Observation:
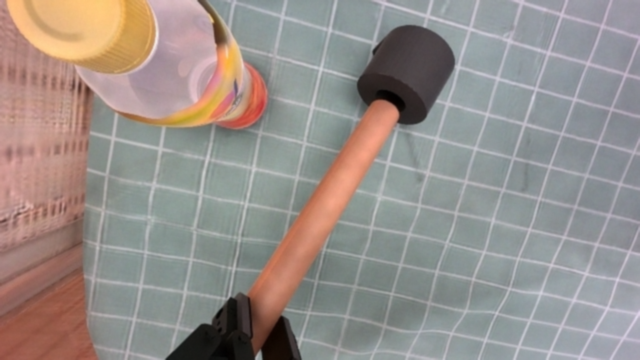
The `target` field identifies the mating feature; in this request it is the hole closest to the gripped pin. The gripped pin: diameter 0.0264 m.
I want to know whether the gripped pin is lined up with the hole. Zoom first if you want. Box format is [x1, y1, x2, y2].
[280, 30, 450, 200]
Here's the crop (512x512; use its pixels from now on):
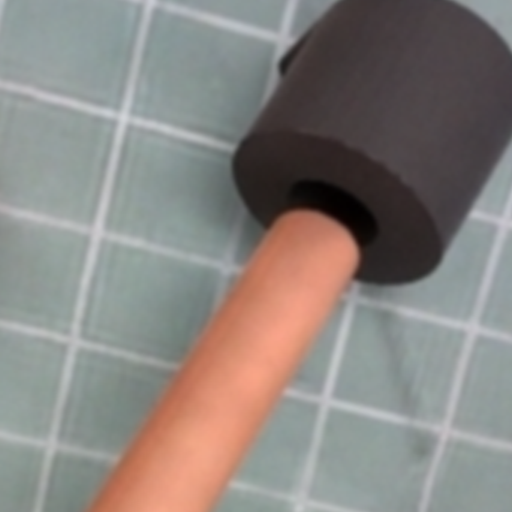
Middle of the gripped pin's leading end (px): (319, 239)
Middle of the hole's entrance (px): (331, 214)
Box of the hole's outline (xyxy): [287, 179, 378, 247]
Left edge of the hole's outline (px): (288, 189)
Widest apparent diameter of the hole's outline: 101 px
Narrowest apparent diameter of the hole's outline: 53 px
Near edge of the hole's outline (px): (346, 190)
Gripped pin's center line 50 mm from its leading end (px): (233, 377)
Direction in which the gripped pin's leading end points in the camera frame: [0.52, -0.80, 0.30]
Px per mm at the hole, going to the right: 3.6
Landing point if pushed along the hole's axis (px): (334, 216)
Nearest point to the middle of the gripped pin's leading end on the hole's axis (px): (317, 237)

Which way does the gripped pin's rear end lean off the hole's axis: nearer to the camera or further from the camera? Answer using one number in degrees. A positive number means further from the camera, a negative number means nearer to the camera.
-8

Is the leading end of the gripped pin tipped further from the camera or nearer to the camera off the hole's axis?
Further

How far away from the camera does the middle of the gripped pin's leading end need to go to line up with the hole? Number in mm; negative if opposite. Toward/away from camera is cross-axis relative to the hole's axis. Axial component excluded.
-0.1
